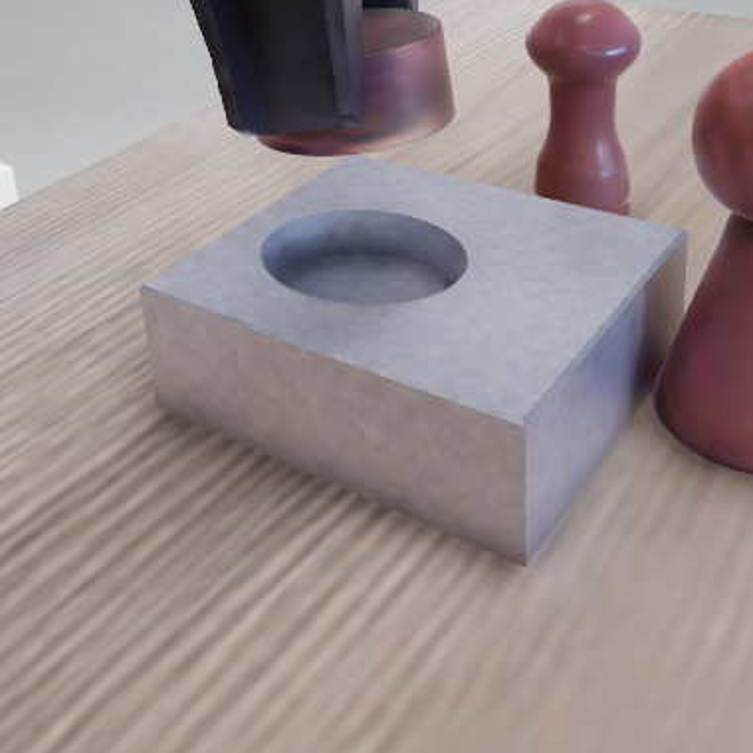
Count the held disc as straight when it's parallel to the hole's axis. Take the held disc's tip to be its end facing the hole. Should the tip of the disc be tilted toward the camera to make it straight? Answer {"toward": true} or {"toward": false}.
{"toward": false}
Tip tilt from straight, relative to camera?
4° toward the camera.
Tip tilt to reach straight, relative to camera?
4° away from the camera.
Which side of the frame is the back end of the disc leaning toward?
Left
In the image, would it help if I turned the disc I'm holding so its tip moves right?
No
